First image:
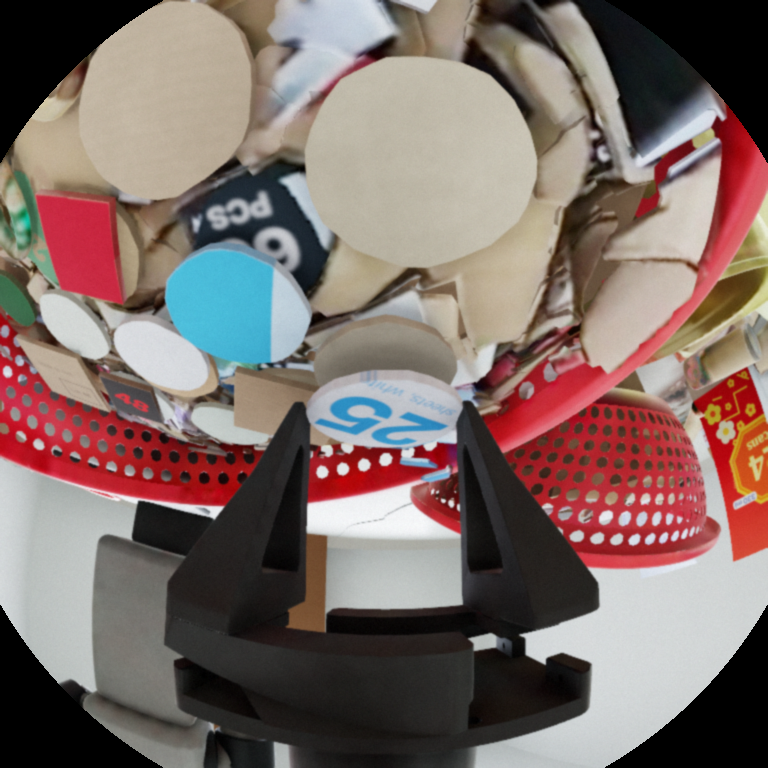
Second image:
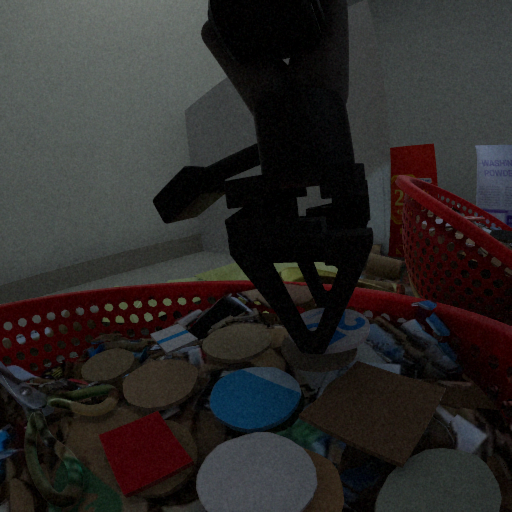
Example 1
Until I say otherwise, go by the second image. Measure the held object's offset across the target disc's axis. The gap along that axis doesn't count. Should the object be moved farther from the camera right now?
Yes
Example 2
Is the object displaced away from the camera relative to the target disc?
No
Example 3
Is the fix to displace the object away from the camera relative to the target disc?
Yes
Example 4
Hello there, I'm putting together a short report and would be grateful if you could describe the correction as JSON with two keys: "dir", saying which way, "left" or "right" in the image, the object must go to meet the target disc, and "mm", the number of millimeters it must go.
{"dir": "left", "mm": 6.6}
